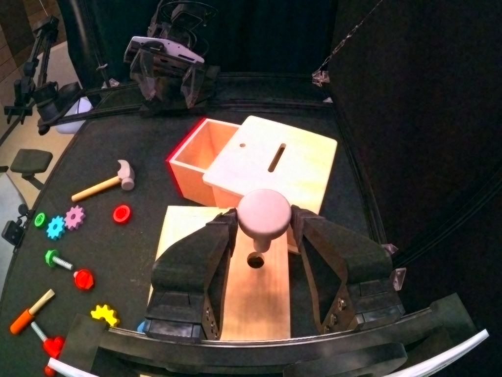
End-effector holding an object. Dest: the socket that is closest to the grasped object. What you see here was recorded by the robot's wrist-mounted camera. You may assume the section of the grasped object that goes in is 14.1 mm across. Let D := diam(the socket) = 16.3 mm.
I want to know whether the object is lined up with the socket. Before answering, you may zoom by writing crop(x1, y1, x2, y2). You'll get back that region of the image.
crop(200, 190, 300, 290)
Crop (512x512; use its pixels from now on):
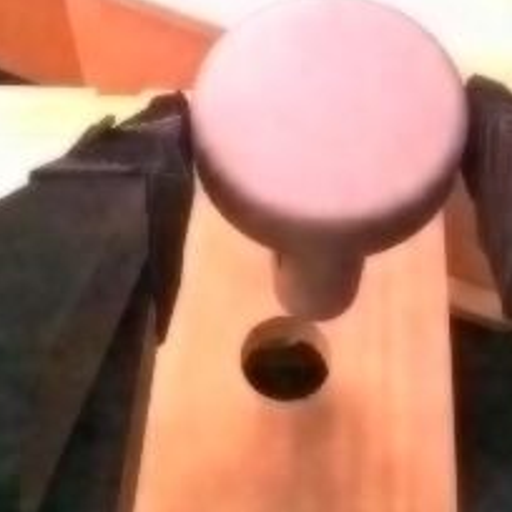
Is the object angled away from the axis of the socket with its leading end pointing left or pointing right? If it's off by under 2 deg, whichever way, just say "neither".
neither
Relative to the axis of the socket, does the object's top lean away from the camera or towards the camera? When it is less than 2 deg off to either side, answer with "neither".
neither
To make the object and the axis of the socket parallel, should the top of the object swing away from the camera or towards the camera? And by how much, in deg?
1 deg towards
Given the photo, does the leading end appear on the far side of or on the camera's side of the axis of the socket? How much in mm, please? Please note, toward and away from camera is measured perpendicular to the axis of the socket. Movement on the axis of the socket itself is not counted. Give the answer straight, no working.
4.0 mm to the far side
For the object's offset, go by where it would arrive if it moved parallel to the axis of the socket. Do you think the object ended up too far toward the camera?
No
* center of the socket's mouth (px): (286, 357)
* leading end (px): (315, 283)
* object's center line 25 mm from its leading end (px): (321, 214)
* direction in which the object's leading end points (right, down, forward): [0.01, 0.61, 0.79]
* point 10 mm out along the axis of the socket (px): (287, 339)
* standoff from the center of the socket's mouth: 26.2 mm
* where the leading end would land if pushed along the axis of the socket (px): (310, 338)
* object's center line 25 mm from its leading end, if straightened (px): (322, 216)
